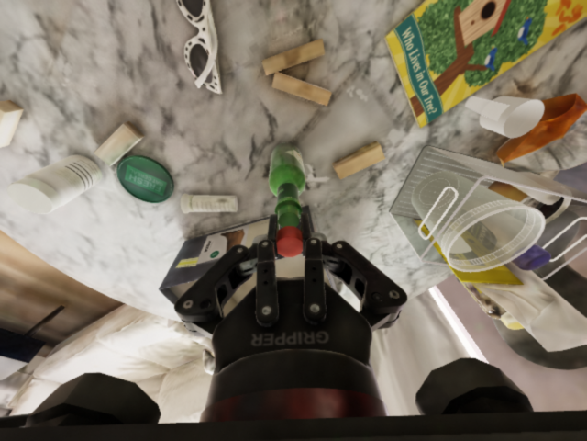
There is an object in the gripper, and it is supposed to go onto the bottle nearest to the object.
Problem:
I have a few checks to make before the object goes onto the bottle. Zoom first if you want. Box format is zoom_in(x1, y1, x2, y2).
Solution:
zoom_in(240, 170, 340, 270)
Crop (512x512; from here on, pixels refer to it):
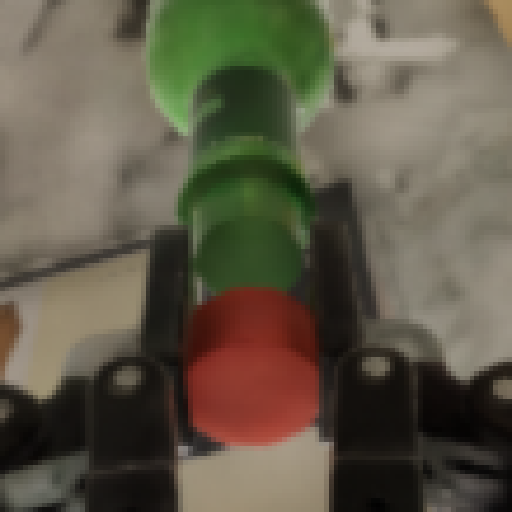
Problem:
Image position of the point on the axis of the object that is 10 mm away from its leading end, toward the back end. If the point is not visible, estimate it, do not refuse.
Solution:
(253, 378)
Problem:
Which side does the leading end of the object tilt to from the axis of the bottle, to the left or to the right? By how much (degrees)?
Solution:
0°
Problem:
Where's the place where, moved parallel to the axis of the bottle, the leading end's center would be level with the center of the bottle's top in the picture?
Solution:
(250, 264)
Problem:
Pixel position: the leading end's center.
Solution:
(252, 340)
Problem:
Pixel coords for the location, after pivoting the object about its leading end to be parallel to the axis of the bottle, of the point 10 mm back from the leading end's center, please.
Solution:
(253, 380)
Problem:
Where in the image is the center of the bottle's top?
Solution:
(248, 262)
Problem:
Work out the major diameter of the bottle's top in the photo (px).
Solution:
108
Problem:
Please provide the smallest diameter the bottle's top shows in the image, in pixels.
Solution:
87
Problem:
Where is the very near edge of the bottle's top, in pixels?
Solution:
(247, 216)
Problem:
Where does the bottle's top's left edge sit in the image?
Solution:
(193, 263)
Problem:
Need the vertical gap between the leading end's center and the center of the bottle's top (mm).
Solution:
21.8
